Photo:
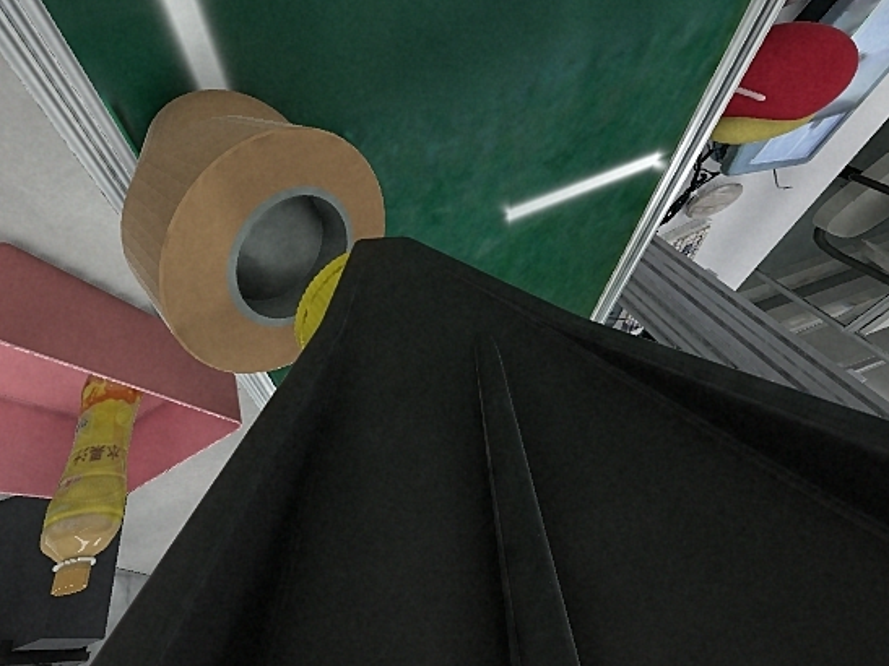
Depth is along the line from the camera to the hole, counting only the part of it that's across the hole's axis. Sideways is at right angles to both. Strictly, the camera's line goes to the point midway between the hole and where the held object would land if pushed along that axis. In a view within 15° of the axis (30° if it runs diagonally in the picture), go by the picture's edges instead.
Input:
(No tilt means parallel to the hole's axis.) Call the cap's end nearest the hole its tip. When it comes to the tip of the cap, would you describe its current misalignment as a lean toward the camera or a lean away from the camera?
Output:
Away
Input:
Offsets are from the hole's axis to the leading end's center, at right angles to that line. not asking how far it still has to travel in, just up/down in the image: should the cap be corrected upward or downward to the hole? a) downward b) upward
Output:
b
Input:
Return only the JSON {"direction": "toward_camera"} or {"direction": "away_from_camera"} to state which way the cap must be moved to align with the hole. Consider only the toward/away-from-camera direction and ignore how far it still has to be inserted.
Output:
{"direction": "toward_camera"}
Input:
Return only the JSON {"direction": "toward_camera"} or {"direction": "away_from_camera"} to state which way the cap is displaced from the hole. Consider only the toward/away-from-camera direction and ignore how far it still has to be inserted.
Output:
{"direction": "away_from_camera"}
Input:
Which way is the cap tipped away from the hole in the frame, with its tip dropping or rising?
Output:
rising
